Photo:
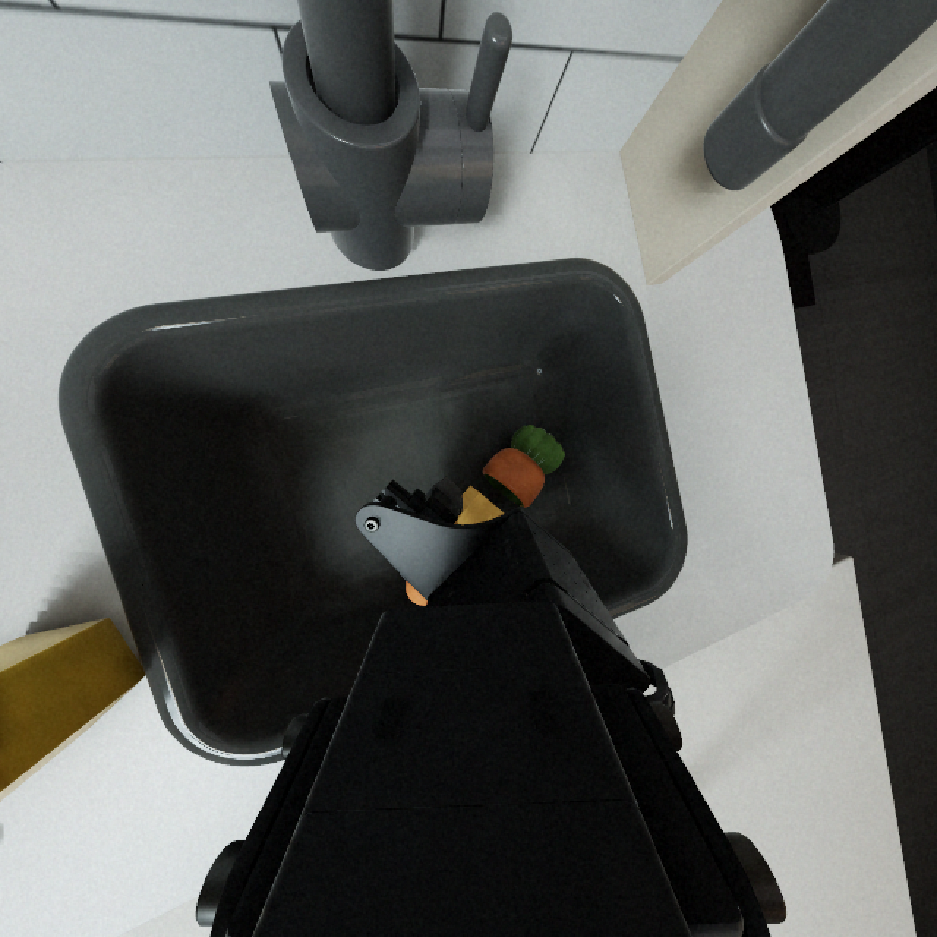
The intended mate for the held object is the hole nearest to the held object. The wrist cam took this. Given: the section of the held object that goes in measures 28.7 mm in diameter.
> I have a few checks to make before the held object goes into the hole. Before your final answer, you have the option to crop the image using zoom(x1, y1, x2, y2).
zoom(380, 430, 610, 660)
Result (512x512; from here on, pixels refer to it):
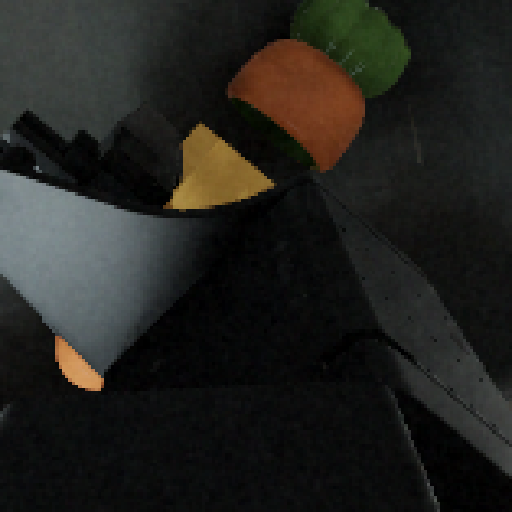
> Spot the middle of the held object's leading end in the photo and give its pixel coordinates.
[247, 161]
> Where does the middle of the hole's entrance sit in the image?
[273, 132]
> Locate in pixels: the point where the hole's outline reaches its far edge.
[268, 139]
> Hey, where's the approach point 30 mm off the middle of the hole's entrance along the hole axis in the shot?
[203, 217]
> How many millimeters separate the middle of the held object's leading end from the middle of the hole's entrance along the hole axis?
12 mm
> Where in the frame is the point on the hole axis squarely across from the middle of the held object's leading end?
[245, 167]
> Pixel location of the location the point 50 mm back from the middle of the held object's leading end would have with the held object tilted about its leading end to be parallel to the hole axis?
[114, 324]
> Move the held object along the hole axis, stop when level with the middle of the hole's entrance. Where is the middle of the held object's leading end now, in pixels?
[278, 123]
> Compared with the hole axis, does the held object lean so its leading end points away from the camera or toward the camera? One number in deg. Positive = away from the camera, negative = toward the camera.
-6
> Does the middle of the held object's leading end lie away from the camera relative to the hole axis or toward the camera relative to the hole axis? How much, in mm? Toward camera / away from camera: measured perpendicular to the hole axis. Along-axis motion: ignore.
Can't tell exactly from this view: probably between 30 mm toward and 7 mm toward. I'd look again from closer, or from another side.
